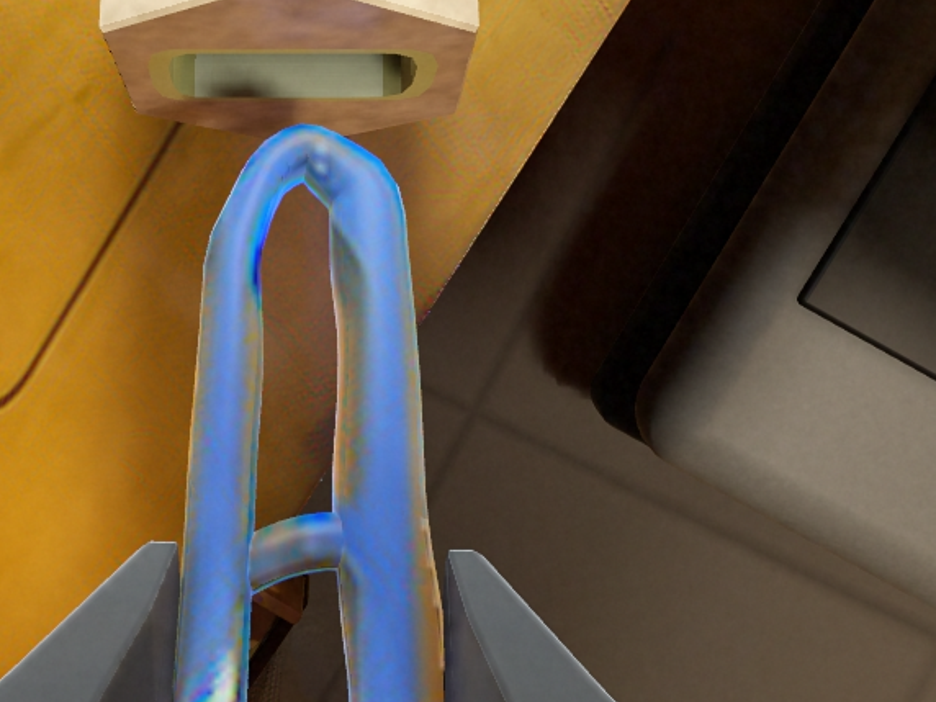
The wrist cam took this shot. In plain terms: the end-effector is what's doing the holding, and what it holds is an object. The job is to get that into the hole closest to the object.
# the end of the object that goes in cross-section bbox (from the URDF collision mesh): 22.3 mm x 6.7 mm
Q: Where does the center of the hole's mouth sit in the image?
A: [292, 76]
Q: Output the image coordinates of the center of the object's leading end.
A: [308, 132]
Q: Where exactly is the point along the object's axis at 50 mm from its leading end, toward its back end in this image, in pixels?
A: [301, 611]
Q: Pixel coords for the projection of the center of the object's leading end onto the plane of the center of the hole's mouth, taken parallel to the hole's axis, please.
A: [308, 64]
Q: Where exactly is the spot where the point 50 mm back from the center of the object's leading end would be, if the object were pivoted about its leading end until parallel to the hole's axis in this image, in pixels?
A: [305, 611]
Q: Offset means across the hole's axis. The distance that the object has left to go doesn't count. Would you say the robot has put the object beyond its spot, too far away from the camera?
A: No
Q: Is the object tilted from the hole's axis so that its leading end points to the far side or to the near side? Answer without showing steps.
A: far side
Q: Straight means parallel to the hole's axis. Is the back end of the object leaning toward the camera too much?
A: Yes
